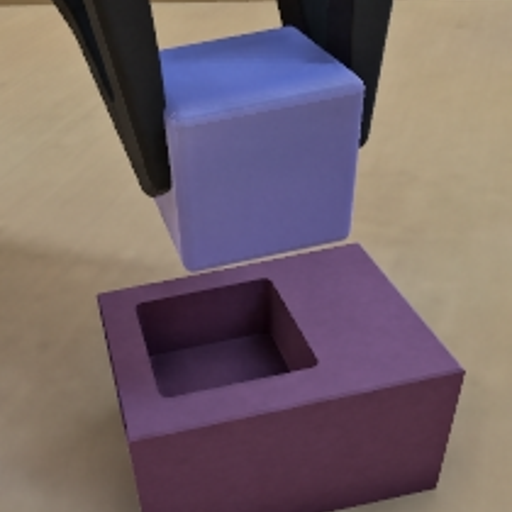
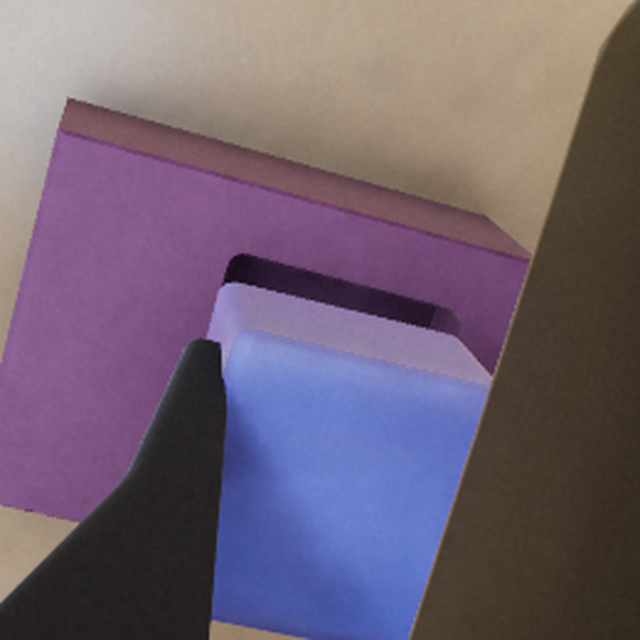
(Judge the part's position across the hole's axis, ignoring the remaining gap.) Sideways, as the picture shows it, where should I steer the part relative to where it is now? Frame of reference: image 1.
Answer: Further left
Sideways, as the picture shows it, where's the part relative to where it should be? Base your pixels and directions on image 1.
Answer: Too far right
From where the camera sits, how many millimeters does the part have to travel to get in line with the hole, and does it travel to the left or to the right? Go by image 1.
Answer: 5.6 mm, to the left
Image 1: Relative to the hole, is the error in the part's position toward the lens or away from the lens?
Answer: Toward the lens
